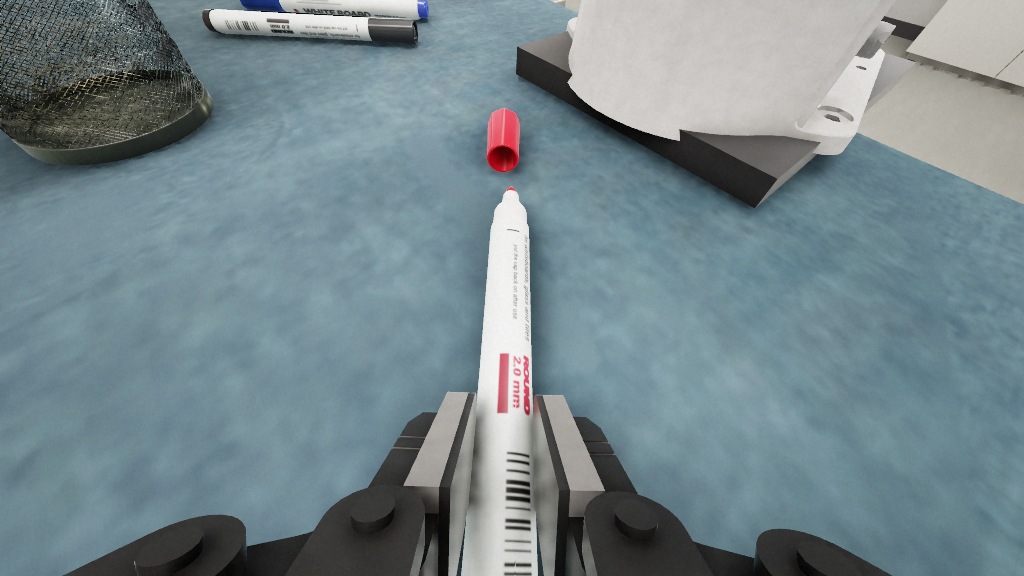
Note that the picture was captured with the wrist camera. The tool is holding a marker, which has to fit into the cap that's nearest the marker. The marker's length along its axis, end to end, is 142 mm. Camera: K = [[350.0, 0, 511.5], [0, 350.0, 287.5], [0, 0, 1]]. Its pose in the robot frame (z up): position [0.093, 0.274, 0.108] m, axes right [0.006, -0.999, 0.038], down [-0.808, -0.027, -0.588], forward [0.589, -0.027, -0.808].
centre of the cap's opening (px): (502, 158)
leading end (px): (511, 187)
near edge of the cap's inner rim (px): (502, 146)
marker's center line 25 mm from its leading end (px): (509, 227)
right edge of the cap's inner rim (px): (516, 159)
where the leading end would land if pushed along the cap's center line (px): (511, 152)
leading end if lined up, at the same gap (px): (501, 194)
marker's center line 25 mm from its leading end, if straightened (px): (510, 229)
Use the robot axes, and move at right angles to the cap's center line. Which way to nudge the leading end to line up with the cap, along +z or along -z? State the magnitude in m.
0.0037 m -z
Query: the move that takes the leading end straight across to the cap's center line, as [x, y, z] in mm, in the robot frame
[0.0, 4.1, -3.7]
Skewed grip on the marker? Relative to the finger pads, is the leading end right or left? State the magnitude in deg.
0 degrees
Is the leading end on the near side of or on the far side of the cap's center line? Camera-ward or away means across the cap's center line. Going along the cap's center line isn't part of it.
near side
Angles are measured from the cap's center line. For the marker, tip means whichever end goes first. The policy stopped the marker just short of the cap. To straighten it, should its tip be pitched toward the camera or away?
Its tip should be pitched toward the camera.
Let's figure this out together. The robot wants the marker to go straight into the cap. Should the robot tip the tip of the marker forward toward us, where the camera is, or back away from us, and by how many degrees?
Forward toward us, 2 degrees.
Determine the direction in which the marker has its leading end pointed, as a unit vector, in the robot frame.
[1.00, -0.01, -0.03]
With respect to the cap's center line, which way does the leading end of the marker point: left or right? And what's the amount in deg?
1 degree right
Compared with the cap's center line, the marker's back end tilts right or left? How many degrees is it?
1 degree left
